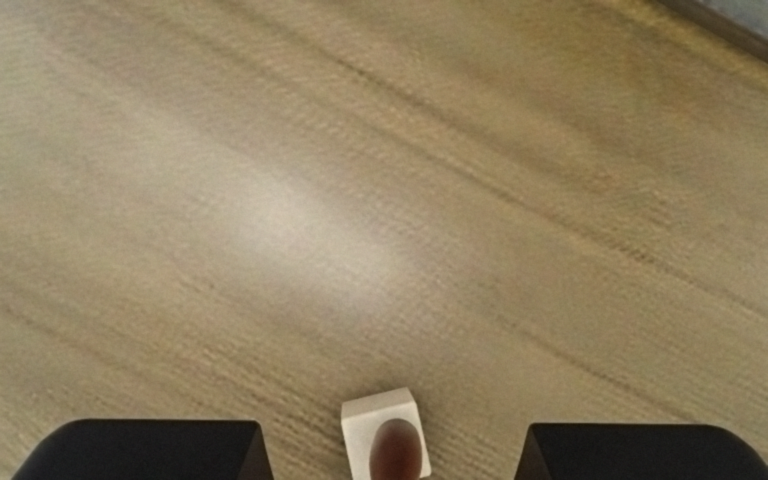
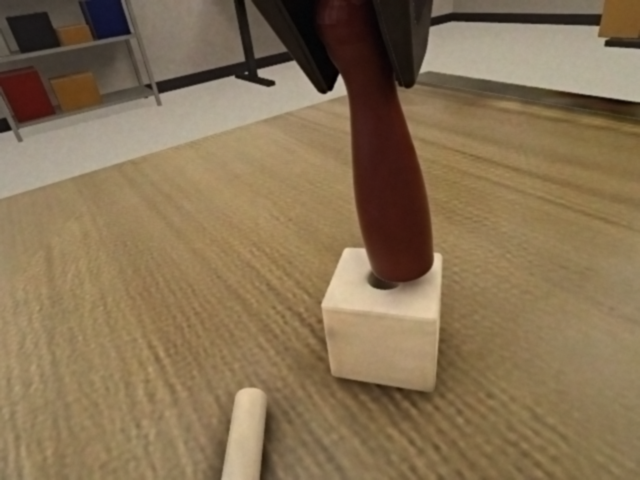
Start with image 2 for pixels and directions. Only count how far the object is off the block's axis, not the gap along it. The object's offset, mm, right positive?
4.9 mm
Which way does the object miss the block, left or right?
right
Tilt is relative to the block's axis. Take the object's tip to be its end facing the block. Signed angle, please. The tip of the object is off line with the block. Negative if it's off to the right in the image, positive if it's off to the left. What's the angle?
-6°
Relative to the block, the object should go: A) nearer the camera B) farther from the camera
A
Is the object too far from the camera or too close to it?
Too far from the camera, by 1.9 mm.
